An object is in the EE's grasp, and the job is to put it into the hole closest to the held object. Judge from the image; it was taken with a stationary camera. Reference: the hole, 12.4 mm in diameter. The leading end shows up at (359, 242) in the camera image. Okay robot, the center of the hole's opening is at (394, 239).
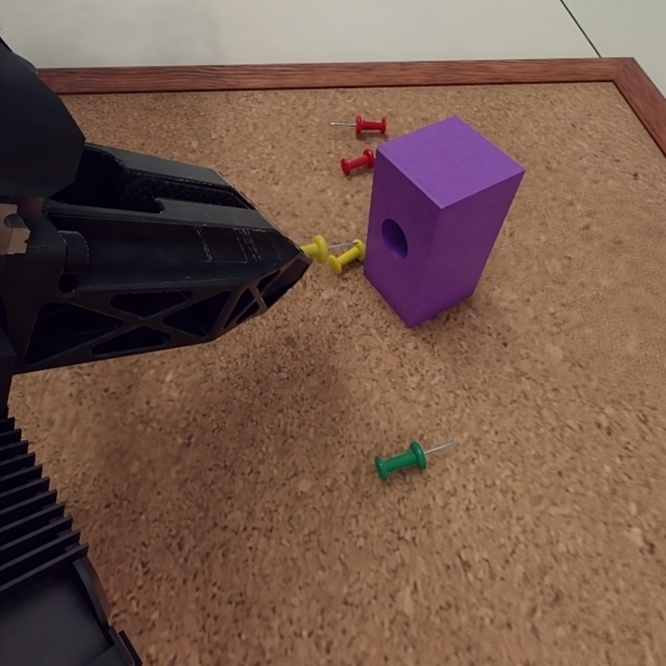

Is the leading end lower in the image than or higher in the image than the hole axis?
Higher
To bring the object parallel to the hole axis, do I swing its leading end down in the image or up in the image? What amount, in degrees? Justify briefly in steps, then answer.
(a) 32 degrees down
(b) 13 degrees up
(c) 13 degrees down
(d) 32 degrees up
Leading end at (359, 242)
10 mm back along its center line: (327, 248)
If it were straight, that would be at (329, 256)
The difference has a component of 8.0 px up in the image
At about 3.64 px/mm, that's 8.0 / 3.64 = 2.2 mm
Its rear end leans asin(2.2 / 10) = 13° that way, so its leading end points down in the image
Answer: b
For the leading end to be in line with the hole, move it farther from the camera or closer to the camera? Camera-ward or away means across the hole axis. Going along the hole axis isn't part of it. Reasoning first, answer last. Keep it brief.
Leading end at (359, 242), hole at (394, 239)
Gap along the axis ≈ 8.6 mm
Pushed straight in, it lands at (384, 231)
Its miss has a component of 6.1 px farther from the camera
Scale that way ≈ 1.71 px/mm
Offset = 6.1 / 1.71 = 3.6 mm
Answer: Closer
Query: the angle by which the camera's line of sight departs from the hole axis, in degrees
61
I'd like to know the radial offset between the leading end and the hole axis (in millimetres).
4.9
